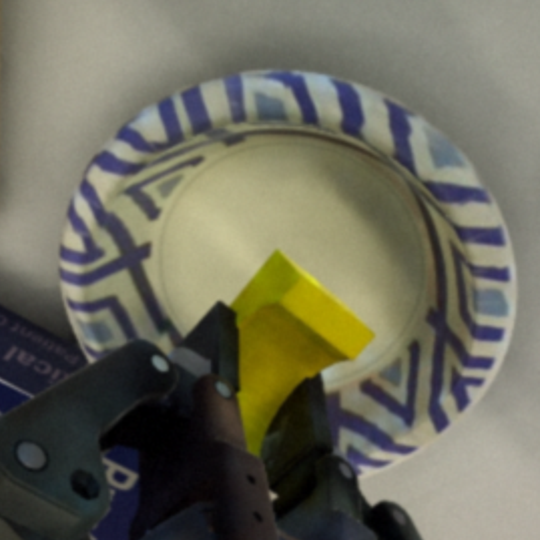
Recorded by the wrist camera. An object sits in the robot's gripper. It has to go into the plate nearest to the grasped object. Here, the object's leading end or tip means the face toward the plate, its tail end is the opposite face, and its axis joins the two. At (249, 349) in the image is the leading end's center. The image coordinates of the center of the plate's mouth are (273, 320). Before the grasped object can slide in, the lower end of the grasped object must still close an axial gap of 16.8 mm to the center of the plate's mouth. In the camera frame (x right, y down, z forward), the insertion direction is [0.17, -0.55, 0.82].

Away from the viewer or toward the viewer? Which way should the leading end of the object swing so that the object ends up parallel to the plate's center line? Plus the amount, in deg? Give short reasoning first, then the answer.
Leading end at (249, 349)
20 mm back along its center line: (262, 374)
If it were straight, that would be at (238, 385)
The difference has a component of 13.5 px toward the viewer
At about 2.8 px/mm, that's 13.5 / 2.8 = 4.8 mm
Its tail end leans asin(4.8 / 20) = 14° that way, so its leading end points away from the viewer
Answer: toward, 14°
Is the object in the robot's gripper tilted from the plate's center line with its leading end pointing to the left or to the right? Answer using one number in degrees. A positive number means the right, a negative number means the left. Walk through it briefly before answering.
Leading end at (249, 349)
20 mm back along its center line: (262, 374)
If it were straight, that would be at (238, 385)
The difference has a component of 20.0 px to the right
At about 3.45 px/mm, that's 20.0 / 3.45 = 5.8 mm
Its tail end leans asin(5.8 / 20) = 17° that way, so its leading end points to the left
Answer: -17
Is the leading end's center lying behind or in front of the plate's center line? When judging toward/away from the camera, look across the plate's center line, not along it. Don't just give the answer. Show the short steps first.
Leading end at (249, 349), plate at (273, 320)
Gap along the axis ≈ 16.8 mm
Pushed straight in, it lands at (257, 322)
Its miss has a component of 6.3 px away from the viewer
Scale that way ≈ 2.58 px/mm
Offset = 6.3 / 2.58 = 2.4 mm
Answer: behind
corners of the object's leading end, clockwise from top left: (276, 247), (344, 302), (225, 440), (155, 395)
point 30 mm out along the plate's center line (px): (260, 370)
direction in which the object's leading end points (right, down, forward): [-0.17, -0.39, 0.90]
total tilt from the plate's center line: 22°
